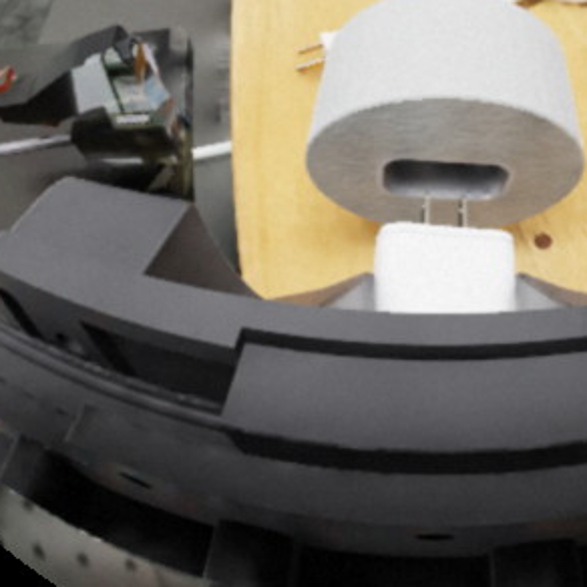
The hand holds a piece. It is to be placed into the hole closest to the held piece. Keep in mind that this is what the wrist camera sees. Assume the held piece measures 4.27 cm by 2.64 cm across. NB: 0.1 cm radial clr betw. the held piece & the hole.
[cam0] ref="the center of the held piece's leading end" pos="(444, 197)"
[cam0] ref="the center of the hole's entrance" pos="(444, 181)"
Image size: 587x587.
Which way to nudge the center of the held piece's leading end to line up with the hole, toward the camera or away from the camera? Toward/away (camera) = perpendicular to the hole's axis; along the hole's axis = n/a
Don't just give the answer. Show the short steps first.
Leading end at (444, 197), hole at (444, 181)
Gap along the axis ≈ 10.4 mm
Pushed straight in, it lands at (444, 171)
Its miss has a component of 10.3 px toward the camera
Scale that way ≈ 1.32 px/mm
Offset = 10.3 / 1.32 = 7.8 mm
Final answer: away
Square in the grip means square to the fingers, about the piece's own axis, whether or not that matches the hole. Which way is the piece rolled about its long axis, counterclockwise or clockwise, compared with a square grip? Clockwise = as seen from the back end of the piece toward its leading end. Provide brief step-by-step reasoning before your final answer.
Across its leading end, its midline runs from (423, 194) to (464, 199)
Square in the fingers, that would run from (423, 196) to (465, 197)
So it's rolled about 13° clockwise
Final answer: clockwise
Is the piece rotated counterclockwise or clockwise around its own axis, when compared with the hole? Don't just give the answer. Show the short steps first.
Across its leading end, its midline runs from (423, 194) to (464, 199)
Matched to the hole, that would run from (423, 196) to (465, 198)
So it's rolled about 8° clockwise
Final answer: clockwise
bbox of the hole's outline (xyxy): [382, 159, 508, 199]
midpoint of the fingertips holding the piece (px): (440, 284)
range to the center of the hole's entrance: 18.6 cm
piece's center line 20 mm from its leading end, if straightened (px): (443, 251)
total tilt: 1°
